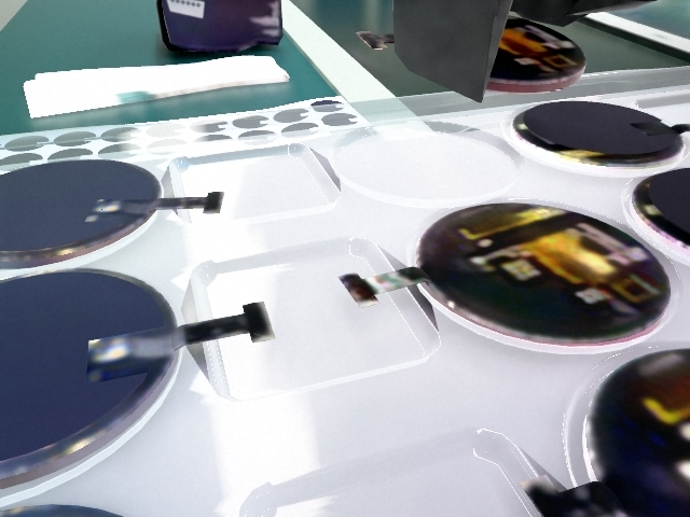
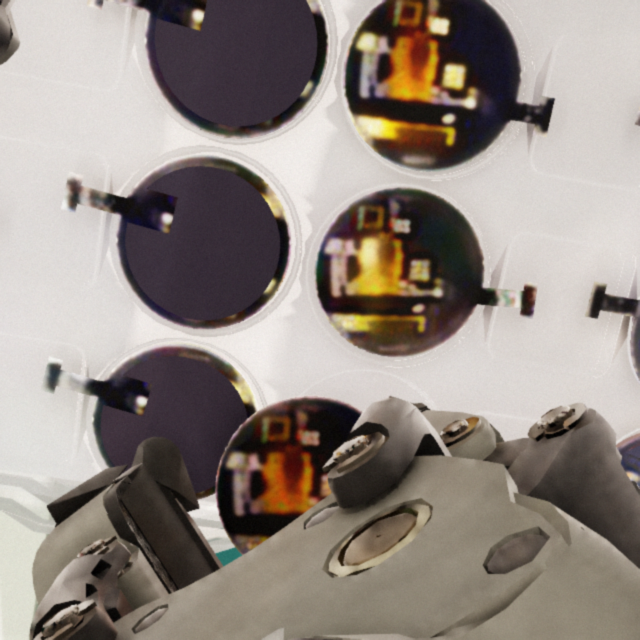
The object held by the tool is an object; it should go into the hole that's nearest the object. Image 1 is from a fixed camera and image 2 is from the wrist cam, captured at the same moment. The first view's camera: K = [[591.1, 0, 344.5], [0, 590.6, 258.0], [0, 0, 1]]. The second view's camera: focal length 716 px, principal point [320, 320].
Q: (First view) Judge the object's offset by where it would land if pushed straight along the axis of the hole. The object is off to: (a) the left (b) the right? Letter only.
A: b
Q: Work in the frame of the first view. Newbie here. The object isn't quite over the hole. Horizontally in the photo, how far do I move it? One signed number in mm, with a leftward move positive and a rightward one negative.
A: +13 mm
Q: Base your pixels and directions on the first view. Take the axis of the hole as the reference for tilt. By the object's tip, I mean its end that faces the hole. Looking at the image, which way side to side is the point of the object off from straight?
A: Left
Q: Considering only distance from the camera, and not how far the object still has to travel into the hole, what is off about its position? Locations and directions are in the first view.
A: It is too far from the camera
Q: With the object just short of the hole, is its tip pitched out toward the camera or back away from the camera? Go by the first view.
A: Back away from the camera
